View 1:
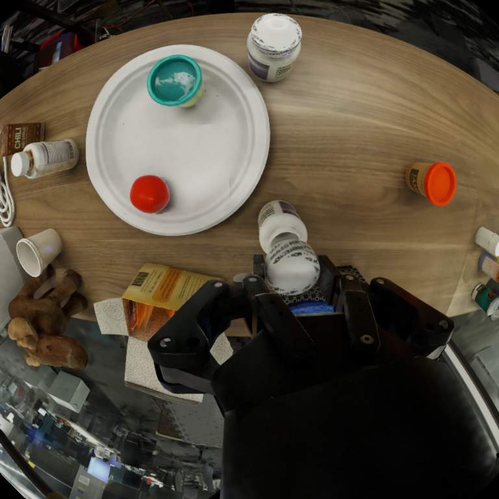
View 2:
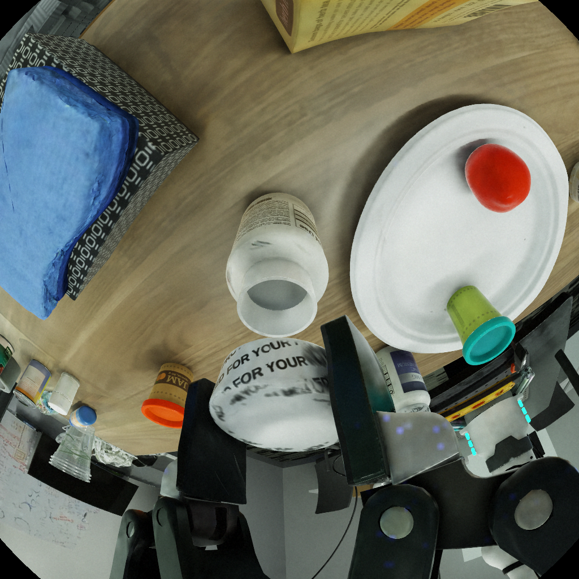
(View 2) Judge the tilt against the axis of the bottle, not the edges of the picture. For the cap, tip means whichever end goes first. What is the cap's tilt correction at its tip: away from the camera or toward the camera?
The tip needs 5° toward the camera.

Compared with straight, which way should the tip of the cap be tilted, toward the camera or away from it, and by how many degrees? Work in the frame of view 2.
Toward the camera, 5°

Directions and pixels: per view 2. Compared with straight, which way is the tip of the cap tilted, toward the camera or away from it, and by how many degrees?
Away from the camera, 5°

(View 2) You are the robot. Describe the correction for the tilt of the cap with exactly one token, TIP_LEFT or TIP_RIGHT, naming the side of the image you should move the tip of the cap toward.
TIP_LEFT

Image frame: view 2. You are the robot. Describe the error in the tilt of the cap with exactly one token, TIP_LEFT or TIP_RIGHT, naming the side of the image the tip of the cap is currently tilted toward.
TIP_RIGHT

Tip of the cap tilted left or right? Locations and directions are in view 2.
Right

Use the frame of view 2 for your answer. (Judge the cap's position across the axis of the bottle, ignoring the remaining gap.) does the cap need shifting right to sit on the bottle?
no

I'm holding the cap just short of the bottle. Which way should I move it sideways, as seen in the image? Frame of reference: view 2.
Left.

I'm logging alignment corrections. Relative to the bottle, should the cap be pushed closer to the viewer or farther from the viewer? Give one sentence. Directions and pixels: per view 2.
It should be pushed closer to the viewer.

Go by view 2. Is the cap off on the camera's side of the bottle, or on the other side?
the other side

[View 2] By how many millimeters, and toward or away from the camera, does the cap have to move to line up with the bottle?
1.9 mm toward the camera.
